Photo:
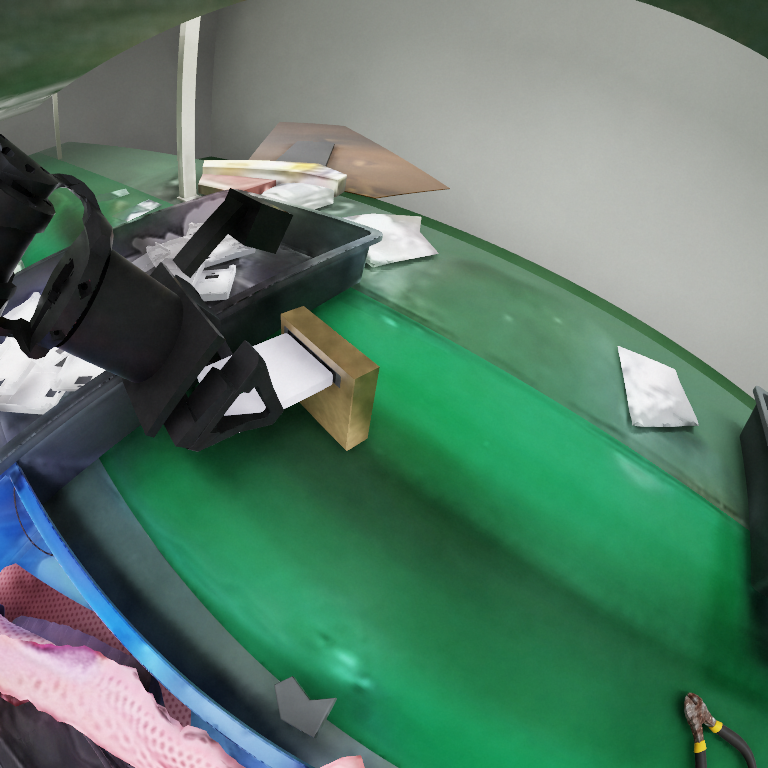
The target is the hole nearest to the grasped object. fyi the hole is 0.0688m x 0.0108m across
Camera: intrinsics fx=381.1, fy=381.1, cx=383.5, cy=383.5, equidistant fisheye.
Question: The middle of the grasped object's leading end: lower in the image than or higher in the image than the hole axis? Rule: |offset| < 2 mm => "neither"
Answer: neither

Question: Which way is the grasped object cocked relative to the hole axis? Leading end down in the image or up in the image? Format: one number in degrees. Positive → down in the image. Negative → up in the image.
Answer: -1

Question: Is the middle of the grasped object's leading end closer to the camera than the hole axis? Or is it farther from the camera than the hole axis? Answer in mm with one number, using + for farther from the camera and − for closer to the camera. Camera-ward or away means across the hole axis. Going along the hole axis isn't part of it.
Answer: 1.5

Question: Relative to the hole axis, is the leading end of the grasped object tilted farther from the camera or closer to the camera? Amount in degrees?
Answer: 0°

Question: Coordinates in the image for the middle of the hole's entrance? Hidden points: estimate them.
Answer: (310, 354)

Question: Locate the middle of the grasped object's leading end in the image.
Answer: (309, 356)

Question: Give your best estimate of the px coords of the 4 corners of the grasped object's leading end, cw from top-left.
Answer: (287, 332), (334, 374), (333, 383), (287, 341)

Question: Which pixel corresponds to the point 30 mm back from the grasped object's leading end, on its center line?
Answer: (278, 370)

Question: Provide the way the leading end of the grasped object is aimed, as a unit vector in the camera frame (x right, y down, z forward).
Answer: [0.72, -0.40, 0.57]

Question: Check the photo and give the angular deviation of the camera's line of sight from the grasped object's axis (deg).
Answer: 63°

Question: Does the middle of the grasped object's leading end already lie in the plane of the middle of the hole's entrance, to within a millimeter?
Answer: yes

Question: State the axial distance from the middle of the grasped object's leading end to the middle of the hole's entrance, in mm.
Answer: 0.7 mm

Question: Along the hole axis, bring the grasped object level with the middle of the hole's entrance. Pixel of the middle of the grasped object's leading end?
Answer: (309, 356)

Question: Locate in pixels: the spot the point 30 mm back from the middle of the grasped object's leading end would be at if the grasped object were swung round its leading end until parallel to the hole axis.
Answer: (277, 370)
